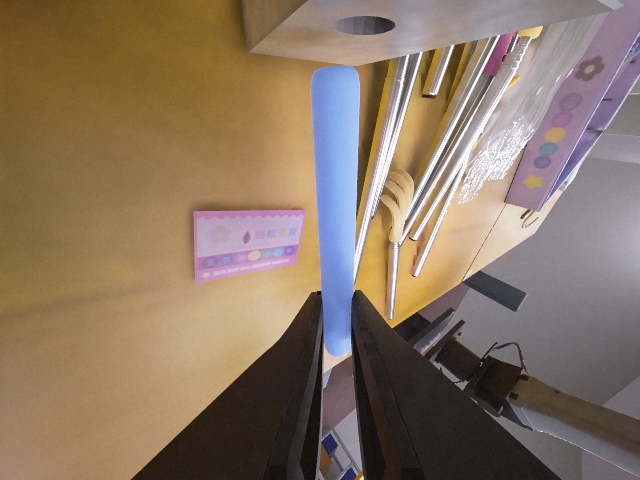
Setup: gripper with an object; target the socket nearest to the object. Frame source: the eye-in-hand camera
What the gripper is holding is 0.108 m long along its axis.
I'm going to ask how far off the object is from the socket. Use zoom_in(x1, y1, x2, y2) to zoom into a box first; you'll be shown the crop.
zoom_in(170, 0, 450, 280)
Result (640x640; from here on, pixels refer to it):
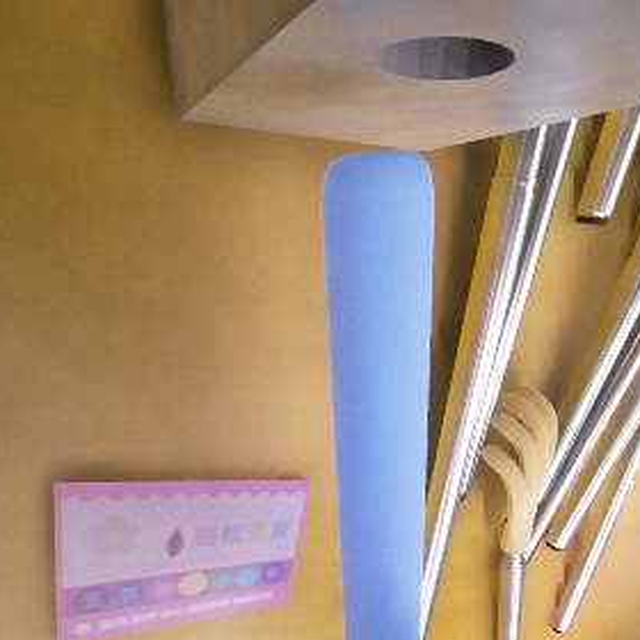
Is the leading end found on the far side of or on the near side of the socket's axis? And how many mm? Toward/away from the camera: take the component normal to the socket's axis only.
far side, 1.8 mm
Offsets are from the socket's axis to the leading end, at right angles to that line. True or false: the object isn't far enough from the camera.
False
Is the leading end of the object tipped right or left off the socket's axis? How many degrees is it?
left, 4.8 degrees
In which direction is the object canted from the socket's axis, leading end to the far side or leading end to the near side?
far side
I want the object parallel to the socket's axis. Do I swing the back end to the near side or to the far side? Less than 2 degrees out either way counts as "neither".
far side
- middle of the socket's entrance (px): (443, 60)
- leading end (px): (376, 162)
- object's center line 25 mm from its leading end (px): (379, 395)
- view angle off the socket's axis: 77.0 degrees
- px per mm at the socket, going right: 10.3
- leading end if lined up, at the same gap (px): (433, 161)
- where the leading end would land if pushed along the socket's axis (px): (381, 66)
